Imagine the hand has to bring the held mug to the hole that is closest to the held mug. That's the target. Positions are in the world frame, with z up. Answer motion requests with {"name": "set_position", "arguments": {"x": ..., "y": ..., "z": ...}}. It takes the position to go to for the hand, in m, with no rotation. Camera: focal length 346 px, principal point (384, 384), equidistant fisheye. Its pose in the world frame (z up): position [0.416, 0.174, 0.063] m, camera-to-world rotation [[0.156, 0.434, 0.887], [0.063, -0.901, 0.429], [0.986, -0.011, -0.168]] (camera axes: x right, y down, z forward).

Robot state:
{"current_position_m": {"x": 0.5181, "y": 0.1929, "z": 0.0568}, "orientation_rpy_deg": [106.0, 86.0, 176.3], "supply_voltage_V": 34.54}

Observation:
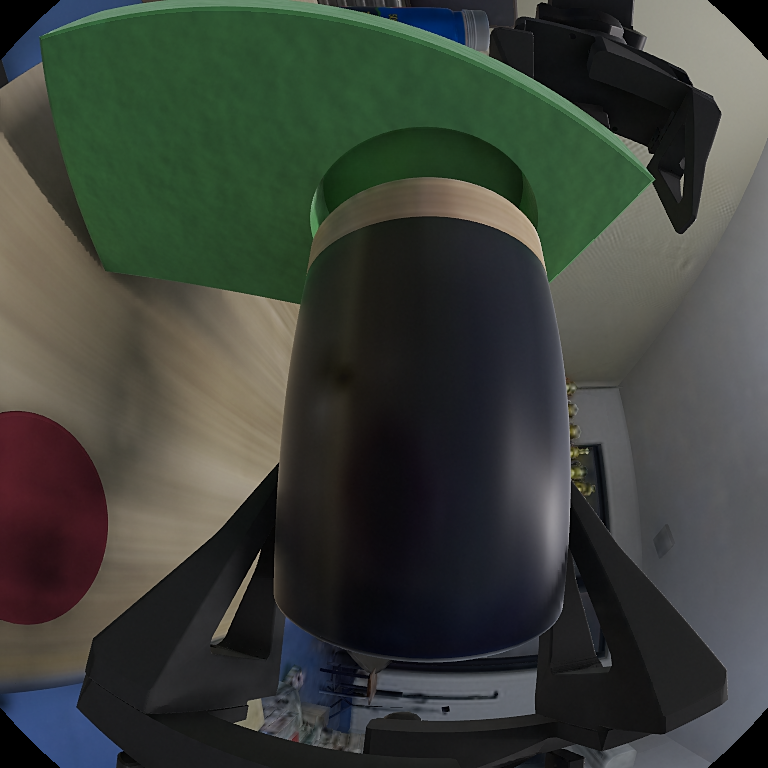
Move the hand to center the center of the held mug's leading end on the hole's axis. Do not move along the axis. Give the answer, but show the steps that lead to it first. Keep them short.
Now at {"x": 0.5181, "y": 0.1929, "z": 0.0568}
Move by {"x": -0.0036, "y": 0.0000, "z": -0.0002}
x: 0.5181 - 0.0036 = 0.5145
y: 0.1929 + 0.0000 = 0.1929
z: 0.0568 - 0.0002 = 0.0566
Answer: {"name": "set_position", "arguments": {"x": 0.5145, "y": 0.1929, "z": 0.0566}}
